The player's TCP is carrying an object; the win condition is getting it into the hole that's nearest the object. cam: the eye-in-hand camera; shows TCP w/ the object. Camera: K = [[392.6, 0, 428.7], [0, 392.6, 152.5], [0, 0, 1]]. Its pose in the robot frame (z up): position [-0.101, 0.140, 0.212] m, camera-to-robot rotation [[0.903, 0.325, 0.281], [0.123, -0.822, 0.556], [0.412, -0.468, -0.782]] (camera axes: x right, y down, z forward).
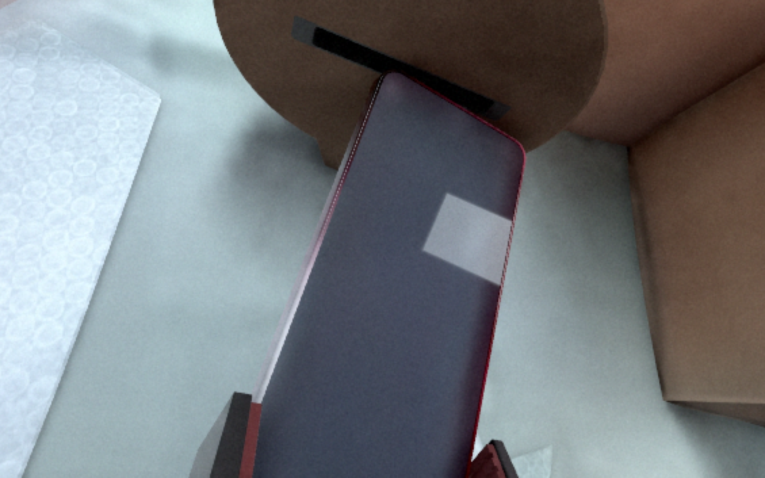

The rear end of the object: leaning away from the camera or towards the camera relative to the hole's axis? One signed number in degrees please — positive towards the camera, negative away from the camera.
-10

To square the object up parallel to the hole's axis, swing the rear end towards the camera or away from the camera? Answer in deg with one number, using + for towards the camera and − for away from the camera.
10

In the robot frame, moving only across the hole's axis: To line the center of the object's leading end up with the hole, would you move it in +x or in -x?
-x

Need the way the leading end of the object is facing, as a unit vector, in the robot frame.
[0.06, 0.98, 0.21]

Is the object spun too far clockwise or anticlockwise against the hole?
clockwise

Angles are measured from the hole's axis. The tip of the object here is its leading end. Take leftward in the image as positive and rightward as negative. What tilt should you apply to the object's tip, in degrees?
7°

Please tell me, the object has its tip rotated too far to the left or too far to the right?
Too far to the right.

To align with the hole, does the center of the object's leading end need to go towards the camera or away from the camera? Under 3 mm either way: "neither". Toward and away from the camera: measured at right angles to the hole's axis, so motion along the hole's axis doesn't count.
towards
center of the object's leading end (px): (458, 110)
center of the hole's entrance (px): (407, 74)
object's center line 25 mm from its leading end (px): (444, 162)
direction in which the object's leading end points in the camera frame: [0.26, -0.88, 0.40]
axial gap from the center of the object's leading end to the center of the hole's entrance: 3.8 mm
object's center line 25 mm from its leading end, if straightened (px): (453, 158)
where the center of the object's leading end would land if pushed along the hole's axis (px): (459, 104)
